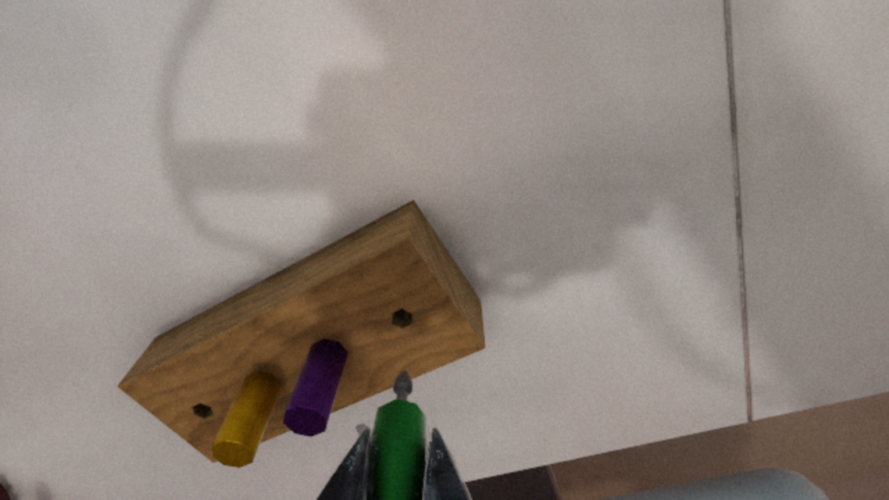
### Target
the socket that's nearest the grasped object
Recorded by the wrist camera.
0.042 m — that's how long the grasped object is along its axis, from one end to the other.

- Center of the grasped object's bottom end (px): (404, 372)
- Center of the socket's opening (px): (401, 319)
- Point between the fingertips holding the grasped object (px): (397, 456)
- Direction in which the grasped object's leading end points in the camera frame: [-0.02, -0.42, 0.91]
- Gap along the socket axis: 20.8 mm
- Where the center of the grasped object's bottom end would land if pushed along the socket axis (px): (409, 320)
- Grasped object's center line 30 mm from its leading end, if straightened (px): (392, 480)
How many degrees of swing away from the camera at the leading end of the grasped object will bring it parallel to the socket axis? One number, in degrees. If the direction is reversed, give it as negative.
-6
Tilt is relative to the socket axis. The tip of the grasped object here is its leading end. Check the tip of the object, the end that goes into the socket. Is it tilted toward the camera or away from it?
Away from it
